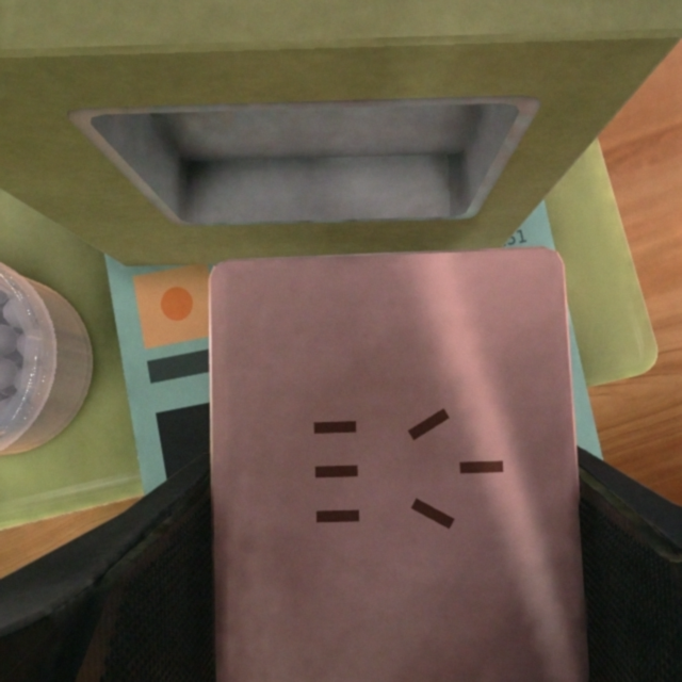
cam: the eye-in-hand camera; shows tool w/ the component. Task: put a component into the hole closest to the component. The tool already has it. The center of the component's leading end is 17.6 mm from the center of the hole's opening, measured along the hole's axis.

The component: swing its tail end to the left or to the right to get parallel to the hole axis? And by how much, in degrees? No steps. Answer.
Left, 0.8°

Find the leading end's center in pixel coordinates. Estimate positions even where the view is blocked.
[382, 281]

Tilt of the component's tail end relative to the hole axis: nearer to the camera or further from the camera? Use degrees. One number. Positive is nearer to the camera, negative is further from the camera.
+0.9

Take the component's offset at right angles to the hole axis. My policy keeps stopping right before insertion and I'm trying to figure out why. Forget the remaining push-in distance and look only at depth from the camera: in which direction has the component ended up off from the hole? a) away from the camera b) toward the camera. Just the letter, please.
a

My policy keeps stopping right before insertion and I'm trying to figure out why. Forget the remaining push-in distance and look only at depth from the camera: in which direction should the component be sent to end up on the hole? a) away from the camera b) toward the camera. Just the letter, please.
b

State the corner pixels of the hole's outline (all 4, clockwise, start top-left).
[82, 115], [524, 102], [464, 216], [183, 223]

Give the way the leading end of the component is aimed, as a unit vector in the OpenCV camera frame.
[-0.03, -0.99, 0.11]

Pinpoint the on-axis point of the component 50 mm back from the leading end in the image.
[391, 533]

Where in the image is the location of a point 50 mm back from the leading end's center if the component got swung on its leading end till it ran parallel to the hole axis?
[388, 532]

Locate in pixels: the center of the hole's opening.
[314, 176]

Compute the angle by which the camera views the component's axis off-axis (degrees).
79.1°

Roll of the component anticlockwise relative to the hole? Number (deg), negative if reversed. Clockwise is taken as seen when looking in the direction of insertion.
+1.0

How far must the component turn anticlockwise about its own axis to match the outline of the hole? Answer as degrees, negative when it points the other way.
-1.0

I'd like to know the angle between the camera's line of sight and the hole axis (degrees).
71.9°

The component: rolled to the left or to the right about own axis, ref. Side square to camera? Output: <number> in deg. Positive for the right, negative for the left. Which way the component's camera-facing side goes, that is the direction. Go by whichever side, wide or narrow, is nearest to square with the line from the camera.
+1.1

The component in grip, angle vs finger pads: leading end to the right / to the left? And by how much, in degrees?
Right, 0.5°

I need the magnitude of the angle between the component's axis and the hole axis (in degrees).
1.2°
